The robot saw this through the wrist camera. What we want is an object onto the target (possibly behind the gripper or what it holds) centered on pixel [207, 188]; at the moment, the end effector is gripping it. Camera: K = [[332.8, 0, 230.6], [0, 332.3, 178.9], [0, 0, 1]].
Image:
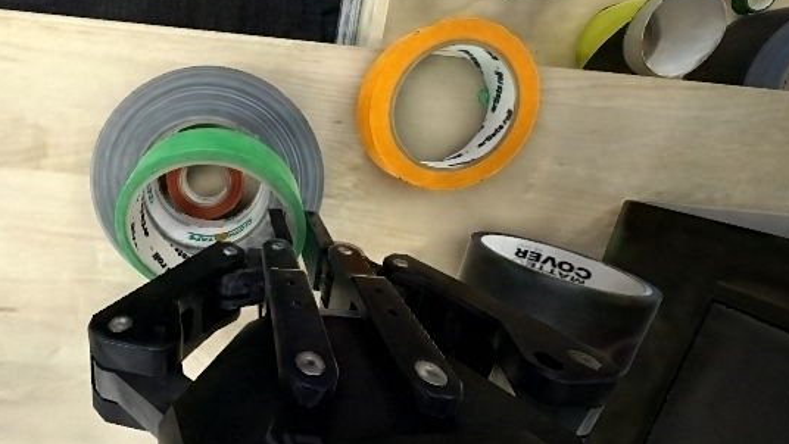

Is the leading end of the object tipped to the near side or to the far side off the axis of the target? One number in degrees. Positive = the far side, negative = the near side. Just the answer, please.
-17
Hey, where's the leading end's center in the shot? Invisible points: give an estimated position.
[213, 205]
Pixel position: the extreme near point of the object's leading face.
[234, 129]
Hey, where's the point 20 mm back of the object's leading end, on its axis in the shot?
[210, 229]
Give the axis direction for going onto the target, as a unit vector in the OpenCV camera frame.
[0.01, -0.23, 0.97]
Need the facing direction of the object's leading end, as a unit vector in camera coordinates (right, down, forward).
[0.04, -0.50, 0.87]
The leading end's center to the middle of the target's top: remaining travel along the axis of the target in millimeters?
Hard to tell at this size: about 10 to 31 mm. A closer look would help.
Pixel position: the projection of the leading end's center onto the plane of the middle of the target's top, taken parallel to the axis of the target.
[215, 196]
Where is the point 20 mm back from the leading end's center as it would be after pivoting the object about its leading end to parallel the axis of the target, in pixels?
[211, 218]
